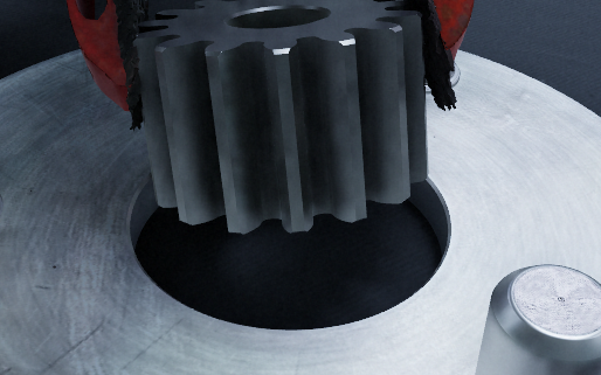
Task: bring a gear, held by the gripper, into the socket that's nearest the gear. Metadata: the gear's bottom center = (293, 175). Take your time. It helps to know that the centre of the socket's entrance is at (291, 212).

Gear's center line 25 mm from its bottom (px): (277, 17)
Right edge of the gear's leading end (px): (428, 164)
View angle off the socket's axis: 51°
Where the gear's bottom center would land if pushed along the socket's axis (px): (292, 214)
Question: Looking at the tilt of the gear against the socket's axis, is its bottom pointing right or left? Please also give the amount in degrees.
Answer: Right, 7°
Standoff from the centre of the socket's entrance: 7.7 mm
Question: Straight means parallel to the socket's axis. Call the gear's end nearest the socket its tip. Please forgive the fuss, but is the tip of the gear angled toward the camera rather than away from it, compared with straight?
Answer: Yes
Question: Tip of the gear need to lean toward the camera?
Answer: No
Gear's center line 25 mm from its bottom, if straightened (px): (297, 31)
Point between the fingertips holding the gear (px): (286, 91)
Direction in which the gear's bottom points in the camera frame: [0.06, 0.93, 0.35]
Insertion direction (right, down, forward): [-0.08, 0.82, 0.56]
